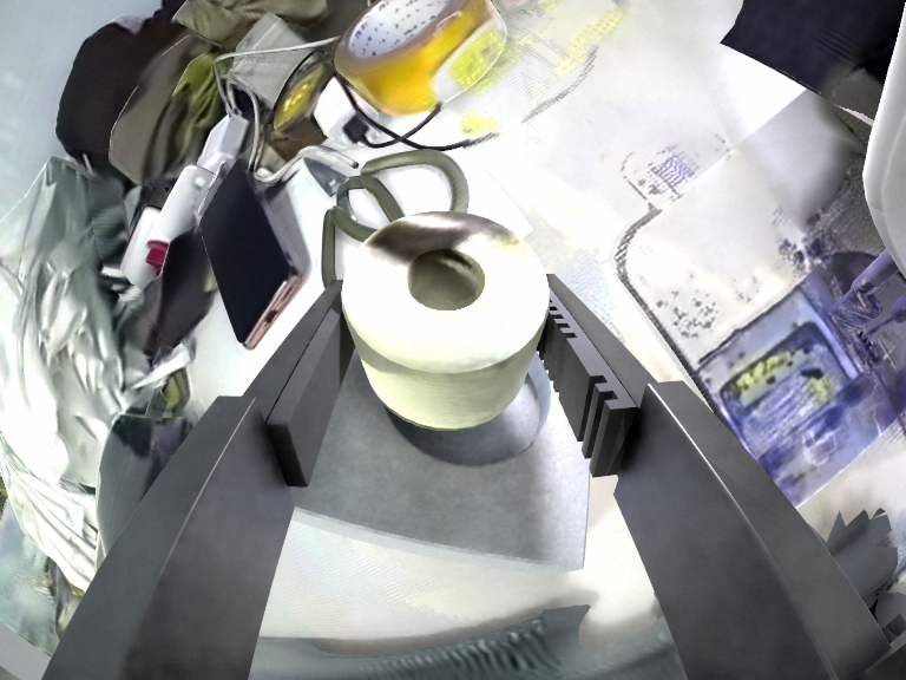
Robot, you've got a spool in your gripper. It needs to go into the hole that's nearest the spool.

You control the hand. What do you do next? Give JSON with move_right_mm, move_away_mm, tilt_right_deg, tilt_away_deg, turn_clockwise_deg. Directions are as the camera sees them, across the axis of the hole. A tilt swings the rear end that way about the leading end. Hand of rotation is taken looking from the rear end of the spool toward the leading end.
{"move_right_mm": 6.8, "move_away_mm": -3.4, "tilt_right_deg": 5, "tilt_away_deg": 5, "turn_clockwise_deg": 0}

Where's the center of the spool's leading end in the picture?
(446, 354)

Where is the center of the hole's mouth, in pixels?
(467, 381)

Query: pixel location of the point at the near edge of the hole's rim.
(450, 464)

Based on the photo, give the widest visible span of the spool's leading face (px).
161 px

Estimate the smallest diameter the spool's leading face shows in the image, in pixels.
142 px

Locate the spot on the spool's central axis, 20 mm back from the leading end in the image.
(446, 307)

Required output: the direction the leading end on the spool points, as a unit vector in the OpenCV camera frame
[-0.01, 0.53, 0.85]

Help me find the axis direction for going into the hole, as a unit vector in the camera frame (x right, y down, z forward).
[-0.11, 0.57, 0.81]

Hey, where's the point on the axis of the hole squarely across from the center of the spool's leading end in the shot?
(470, 370)

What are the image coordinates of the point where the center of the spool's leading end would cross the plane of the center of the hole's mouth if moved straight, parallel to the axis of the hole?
(444, 365)
